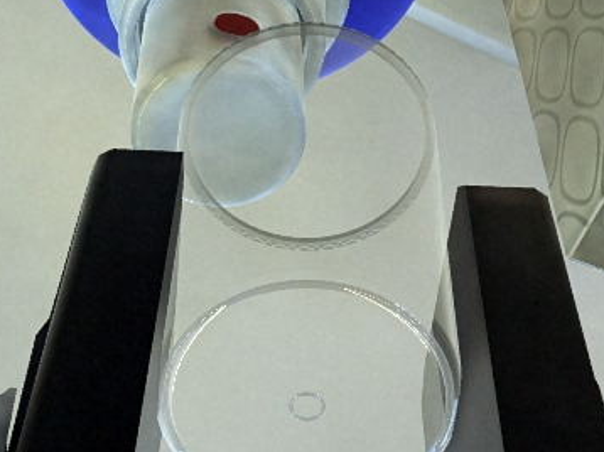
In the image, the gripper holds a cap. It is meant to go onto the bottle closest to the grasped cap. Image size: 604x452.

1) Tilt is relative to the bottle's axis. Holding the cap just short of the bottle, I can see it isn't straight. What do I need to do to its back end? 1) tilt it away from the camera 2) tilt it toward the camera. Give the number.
1
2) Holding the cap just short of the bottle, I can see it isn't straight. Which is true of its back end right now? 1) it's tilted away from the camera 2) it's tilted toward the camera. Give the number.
2
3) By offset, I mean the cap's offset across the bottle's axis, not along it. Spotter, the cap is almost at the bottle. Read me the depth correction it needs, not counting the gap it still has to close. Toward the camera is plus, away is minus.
-0.9 mm
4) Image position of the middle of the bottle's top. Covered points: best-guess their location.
(217, 138)
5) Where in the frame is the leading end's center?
(306, 138)
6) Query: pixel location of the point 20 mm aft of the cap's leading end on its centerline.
(306, 264)
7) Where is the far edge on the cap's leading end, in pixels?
(300, 245)
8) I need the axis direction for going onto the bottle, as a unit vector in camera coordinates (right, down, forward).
[0.01, -0.47, 0.88]
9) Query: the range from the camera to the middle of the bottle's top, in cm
13.3 cm
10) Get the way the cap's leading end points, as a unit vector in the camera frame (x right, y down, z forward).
[0.01, -0.44, 0.90]
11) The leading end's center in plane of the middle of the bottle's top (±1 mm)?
Yes
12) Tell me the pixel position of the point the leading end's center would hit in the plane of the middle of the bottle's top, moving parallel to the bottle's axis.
(306, 133)
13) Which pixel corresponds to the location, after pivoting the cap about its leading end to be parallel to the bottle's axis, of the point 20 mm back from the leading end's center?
(308, 270)
